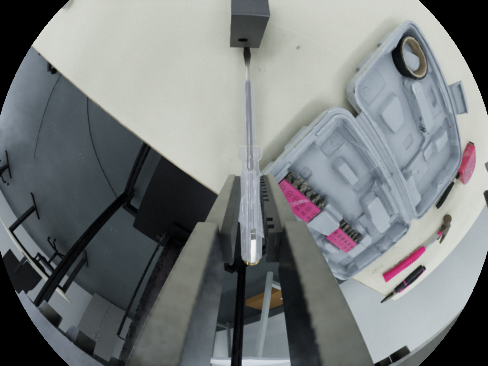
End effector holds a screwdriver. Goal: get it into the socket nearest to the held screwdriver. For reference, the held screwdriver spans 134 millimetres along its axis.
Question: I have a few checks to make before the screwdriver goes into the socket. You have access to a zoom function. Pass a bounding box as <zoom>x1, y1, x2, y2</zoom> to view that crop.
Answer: <zoom>190, 30, 290, 130</zoom>
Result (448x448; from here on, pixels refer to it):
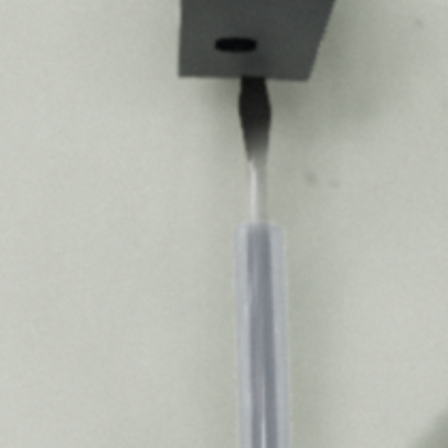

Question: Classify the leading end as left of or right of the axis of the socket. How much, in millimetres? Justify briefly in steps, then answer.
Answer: Leading end at (252, 77), socket at (236, 45)
Gap along the axis ≈ 0.7 mm
Pushed straight in, it lands at (252, 73)
Its miss has a component of 15.9 px right
Scale that way ≈ 8.0 px/mm
Offset = 15.9 / 8.0 = 2.0 mm
Answer: right, 2.0 mm

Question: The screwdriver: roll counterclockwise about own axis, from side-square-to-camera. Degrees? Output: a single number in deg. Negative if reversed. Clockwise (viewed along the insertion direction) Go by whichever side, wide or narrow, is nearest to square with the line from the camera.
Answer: -8

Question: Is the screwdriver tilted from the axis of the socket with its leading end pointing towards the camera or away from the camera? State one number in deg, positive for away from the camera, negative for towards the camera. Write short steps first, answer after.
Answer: If it were straight, the screwdriver would be seen about 56° from end-on
It's seen about 58° from end-on
Its back end leans 58 - 56 = 2° away from the camera, so its leading end points towards the camera
Answer: -2

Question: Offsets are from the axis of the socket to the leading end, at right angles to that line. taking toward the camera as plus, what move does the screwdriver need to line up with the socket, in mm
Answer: +6.8 mm

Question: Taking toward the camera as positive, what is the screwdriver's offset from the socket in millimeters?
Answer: -6.8 mm
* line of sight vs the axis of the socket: 54 degrees
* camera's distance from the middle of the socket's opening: 10.6 cm
